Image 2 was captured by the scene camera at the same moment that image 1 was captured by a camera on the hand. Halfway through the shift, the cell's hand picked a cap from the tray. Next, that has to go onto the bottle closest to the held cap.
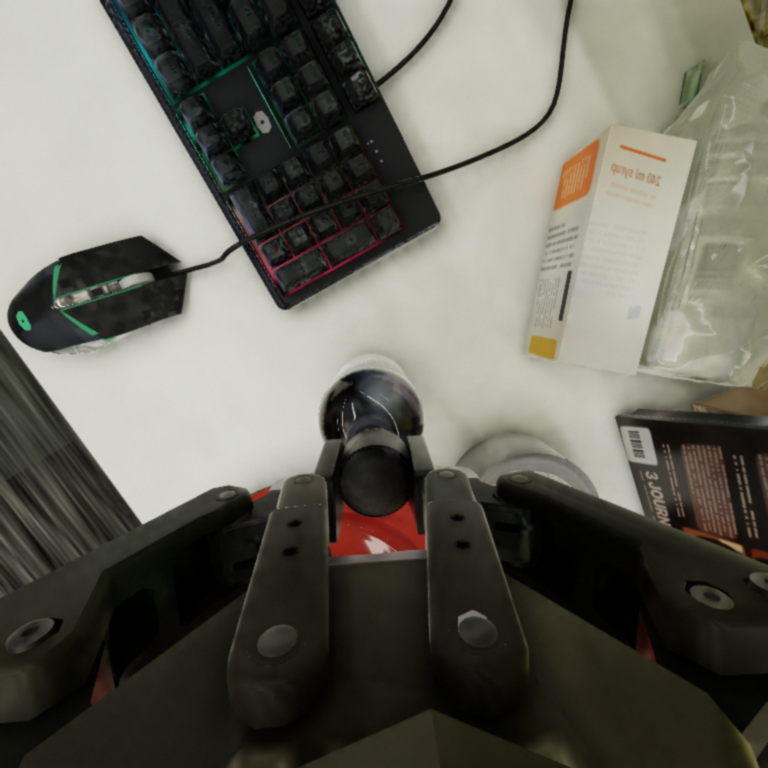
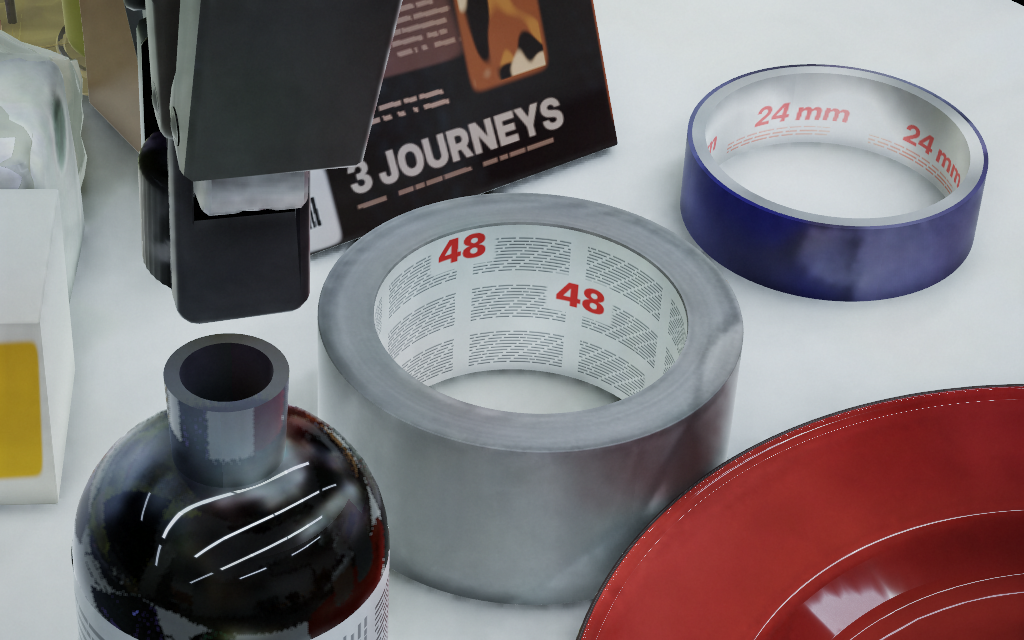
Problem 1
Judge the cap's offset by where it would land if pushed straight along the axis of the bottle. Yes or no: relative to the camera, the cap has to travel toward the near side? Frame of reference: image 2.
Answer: Yes
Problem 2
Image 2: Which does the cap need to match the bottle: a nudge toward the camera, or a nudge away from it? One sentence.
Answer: It needs a nudge toward the camera.
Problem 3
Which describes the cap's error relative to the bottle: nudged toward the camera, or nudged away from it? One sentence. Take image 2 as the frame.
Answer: It's nudged away from the camera.
